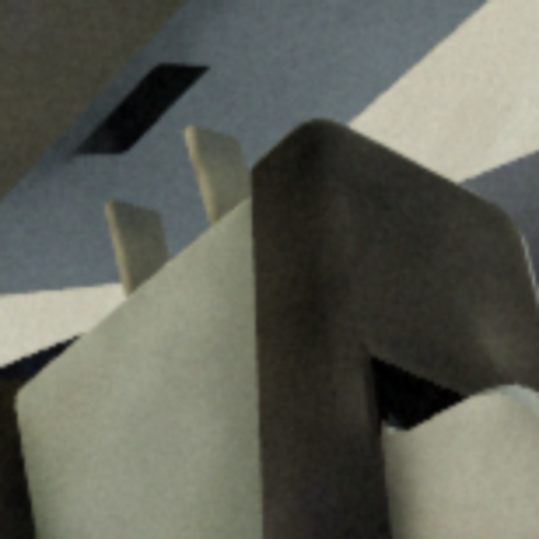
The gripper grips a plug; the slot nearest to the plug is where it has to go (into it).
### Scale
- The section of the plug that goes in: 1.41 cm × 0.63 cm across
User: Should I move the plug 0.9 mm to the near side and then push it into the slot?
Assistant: Not yet. That move goes the wrong way. Swing the plug's rear end 10.0 degrees right and 11.4 degrees to the far side, pivoting on its leading end. Move the plug 0.9 mm to the far side. Then guide it straight in.

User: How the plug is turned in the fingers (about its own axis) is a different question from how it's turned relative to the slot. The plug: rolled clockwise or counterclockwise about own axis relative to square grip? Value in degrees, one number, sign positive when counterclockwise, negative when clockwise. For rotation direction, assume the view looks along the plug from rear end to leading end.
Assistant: -1.3
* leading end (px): [170, 171]
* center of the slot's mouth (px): [140, 111]
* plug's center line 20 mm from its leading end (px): [219, 360]
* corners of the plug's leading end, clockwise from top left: [102, 204], [190, 121], [240, 137], [151, 216]
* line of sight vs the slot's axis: 64.2 degrees
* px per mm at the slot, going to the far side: 4.4
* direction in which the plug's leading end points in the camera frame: [-0.20, -0.76, 0.61]
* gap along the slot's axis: 7.6 mm
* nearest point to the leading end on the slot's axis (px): [171, 174]
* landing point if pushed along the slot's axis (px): [138, 107]
